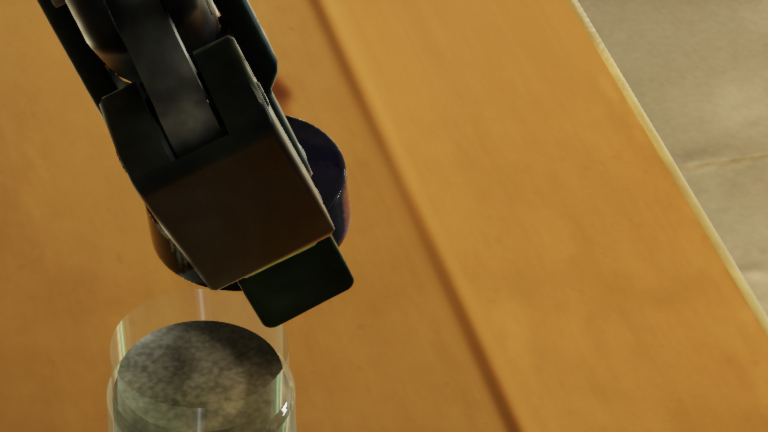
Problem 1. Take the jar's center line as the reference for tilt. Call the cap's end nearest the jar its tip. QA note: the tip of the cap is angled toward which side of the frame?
Right
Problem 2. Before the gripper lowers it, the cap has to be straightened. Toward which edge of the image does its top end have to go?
Right
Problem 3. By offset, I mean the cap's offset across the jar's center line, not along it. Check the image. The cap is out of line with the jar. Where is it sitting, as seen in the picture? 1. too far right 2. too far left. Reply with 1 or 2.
1
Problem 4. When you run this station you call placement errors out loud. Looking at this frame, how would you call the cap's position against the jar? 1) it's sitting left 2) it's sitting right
2
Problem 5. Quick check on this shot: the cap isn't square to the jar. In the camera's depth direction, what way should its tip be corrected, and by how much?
Toward the camera, 4°
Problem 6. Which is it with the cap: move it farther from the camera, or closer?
Move it closer to the camera, 19.5 mm.
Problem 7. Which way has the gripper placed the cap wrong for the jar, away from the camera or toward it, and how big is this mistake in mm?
Away from the camera, 19.5 mm.
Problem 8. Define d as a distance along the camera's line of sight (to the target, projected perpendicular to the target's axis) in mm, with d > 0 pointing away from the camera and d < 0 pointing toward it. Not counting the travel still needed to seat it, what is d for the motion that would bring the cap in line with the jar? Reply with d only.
-19.5
